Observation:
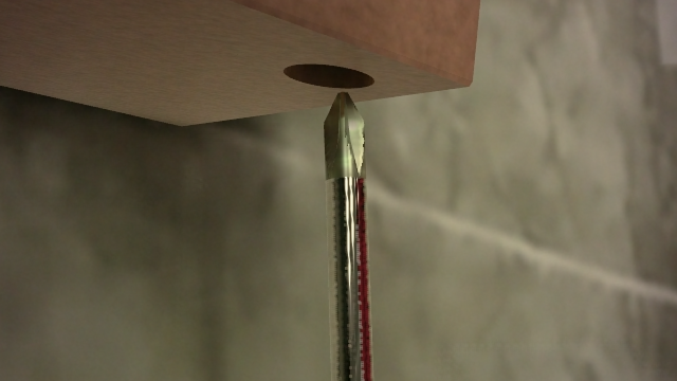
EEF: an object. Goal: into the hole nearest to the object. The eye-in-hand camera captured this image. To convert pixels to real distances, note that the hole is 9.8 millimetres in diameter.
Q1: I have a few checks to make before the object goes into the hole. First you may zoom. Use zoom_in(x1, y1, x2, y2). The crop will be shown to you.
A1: zoom_in(170, 50, 490, 370)
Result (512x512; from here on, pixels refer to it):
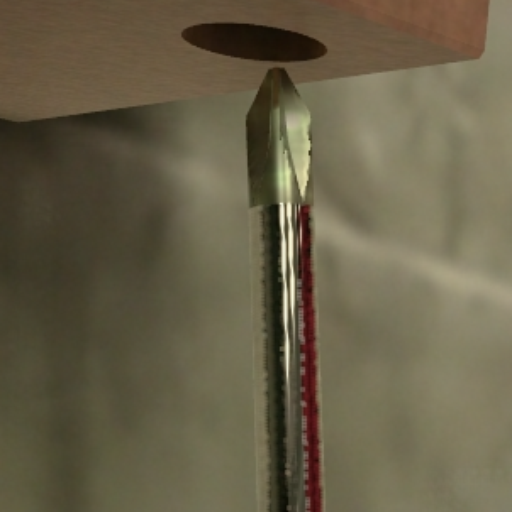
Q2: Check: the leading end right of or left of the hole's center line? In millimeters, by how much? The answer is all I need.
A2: Right, 1.7 mm
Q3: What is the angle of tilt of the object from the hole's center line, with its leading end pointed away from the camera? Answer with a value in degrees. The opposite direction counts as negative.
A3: 4
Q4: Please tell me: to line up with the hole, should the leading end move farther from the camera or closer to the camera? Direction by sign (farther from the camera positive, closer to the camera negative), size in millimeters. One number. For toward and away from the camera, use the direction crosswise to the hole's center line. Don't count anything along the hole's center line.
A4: -1.9
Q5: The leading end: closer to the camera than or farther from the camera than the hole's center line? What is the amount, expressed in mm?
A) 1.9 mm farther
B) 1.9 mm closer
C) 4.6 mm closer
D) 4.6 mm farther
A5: A
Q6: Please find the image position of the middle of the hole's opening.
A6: [254, 43]
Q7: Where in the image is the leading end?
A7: [276, 69]
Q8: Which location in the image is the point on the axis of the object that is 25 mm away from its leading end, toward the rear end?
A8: [289, 439]
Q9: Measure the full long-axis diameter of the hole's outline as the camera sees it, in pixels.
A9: 147 px
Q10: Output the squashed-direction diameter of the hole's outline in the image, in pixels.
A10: 35 px
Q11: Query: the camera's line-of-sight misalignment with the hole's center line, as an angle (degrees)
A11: 76°
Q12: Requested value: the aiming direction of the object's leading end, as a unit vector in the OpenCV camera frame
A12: [-0.03, -0.99, 0.16]
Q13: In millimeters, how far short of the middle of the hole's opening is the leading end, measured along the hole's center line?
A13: 1.1 mm
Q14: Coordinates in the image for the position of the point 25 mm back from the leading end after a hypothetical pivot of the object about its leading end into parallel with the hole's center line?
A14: [235, 436]
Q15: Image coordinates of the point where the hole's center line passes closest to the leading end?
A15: [252, 59]
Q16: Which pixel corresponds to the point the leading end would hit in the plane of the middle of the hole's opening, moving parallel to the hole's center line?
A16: [278, 53]
